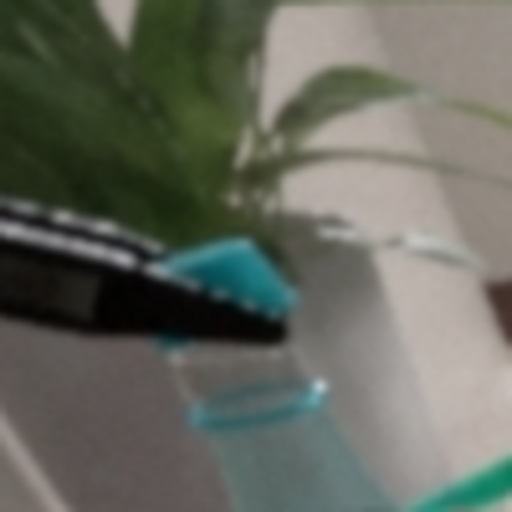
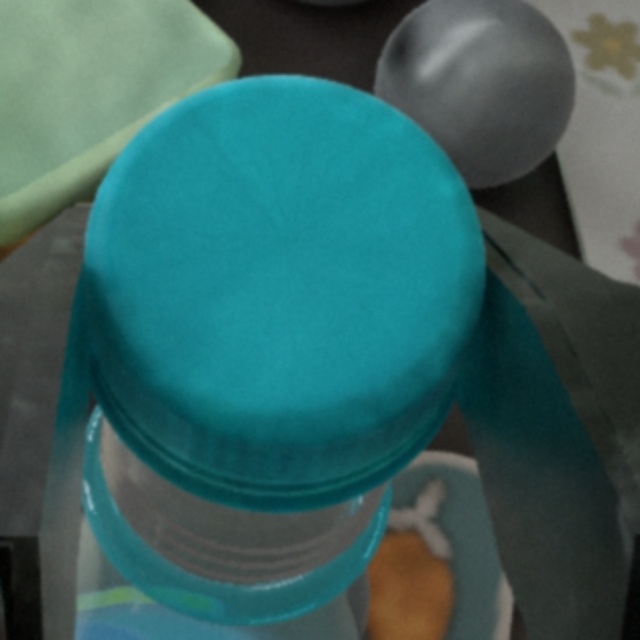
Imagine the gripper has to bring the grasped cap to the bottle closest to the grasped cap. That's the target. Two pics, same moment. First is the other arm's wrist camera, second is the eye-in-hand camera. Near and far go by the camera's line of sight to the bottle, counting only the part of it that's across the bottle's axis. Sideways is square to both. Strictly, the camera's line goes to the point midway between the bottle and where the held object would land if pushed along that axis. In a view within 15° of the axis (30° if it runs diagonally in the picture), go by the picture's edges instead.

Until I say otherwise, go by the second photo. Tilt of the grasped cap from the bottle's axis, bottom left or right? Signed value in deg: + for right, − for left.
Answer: 2

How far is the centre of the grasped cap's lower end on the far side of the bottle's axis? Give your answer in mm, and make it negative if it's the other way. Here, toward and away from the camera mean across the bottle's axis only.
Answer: 3

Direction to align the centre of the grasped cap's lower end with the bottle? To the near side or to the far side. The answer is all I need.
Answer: Near side

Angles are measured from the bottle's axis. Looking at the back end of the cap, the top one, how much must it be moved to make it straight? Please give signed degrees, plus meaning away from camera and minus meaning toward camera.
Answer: +13°

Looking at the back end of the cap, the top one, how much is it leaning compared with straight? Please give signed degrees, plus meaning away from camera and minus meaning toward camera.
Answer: -13°
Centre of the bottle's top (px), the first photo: (229, 348)
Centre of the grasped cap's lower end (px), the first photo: (231, 324)
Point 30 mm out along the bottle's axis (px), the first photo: (168, 234)
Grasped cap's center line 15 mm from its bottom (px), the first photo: (187, 270)
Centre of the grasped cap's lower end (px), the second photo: (273, 324)
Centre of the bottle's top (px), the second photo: (259, 390)
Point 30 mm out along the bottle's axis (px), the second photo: (319, 178)
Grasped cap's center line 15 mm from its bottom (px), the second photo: (285, 254)
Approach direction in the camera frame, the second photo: [-0.11, 0.58, 0.81]
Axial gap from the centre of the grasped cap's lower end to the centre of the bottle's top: 6 mm
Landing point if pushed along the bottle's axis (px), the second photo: (262, 361)
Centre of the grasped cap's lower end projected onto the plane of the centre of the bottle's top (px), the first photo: (242, 346)

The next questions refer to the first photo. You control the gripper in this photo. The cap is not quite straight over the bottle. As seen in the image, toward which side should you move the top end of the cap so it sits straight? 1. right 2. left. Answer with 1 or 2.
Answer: 1

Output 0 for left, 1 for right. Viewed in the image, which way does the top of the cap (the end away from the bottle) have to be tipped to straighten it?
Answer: 1
